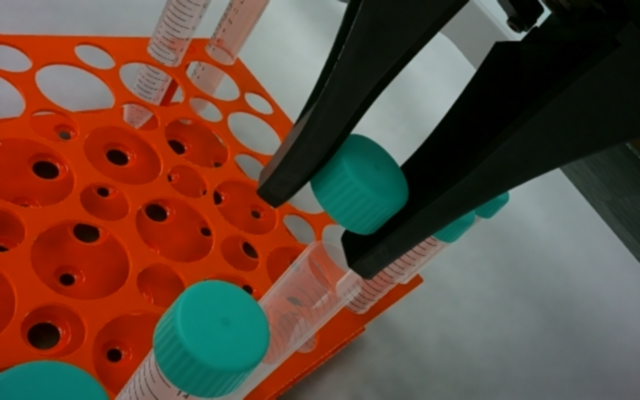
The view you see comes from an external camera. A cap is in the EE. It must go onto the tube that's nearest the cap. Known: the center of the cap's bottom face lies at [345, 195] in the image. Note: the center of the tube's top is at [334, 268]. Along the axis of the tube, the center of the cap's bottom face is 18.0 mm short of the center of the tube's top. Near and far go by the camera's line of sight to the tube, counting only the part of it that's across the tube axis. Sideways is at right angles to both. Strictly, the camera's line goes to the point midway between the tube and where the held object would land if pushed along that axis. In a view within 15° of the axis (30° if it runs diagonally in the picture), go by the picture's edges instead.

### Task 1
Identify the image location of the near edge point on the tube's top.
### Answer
[319, 285]
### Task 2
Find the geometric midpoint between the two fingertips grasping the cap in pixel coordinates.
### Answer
[310, 229]
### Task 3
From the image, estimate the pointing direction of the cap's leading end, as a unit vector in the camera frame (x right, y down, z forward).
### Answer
[-0.61, 0.56, 0.57]
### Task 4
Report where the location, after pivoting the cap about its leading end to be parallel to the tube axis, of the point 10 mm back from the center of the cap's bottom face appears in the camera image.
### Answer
[371, 166]
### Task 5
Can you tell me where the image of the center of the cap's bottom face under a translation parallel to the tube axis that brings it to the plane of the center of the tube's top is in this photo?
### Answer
[305, 241]
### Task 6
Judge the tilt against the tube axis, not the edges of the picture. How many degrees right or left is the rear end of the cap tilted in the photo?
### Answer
6° right.
